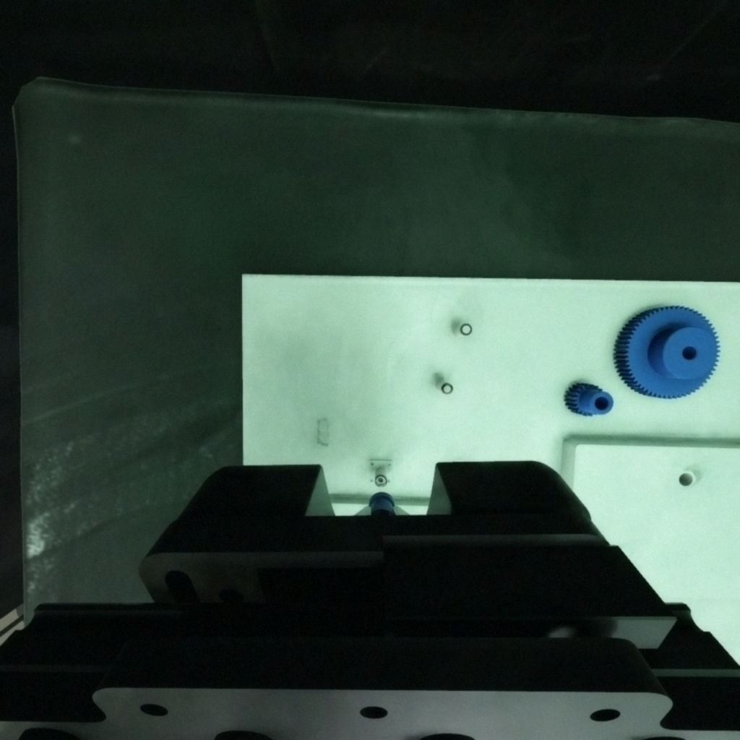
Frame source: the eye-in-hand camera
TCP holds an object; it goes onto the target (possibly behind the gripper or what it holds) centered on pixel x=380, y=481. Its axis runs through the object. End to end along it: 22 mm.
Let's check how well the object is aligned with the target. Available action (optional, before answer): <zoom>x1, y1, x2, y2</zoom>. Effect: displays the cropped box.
<zoom>340, 450, 440, 550</zoom>
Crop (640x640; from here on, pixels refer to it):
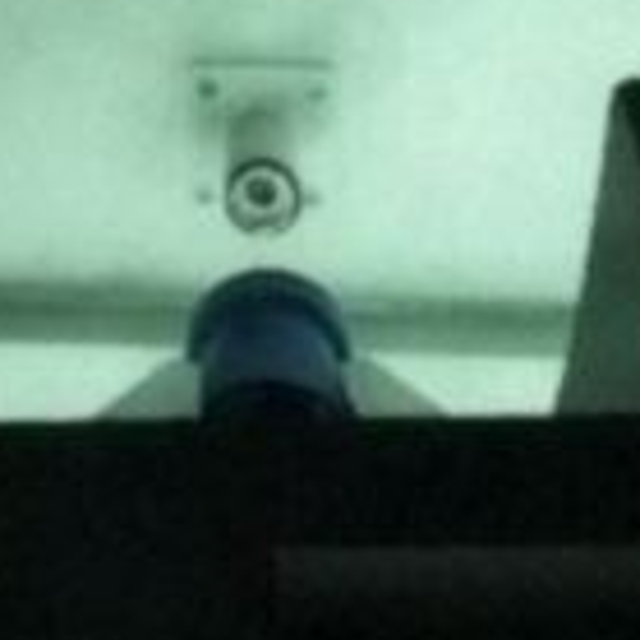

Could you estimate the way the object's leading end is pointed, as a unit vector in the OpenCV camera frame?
[0.03, -0.15, 0.99]

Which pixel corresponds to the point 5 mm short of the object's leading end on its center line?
(268, 378)

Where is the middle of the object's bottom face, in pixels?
(268, 341)

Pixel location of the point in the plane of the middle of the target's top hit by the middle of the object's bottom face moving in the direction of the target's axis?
(260, 163)

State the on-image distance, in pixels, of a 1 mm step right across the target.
9.4

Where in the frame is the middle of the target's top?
(263, 200)

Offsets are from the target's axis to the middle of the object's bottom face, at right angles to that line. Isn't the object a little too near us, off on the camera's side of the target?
Yes

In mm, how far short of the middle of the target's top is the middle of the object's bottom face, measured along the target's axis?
35.6 mm
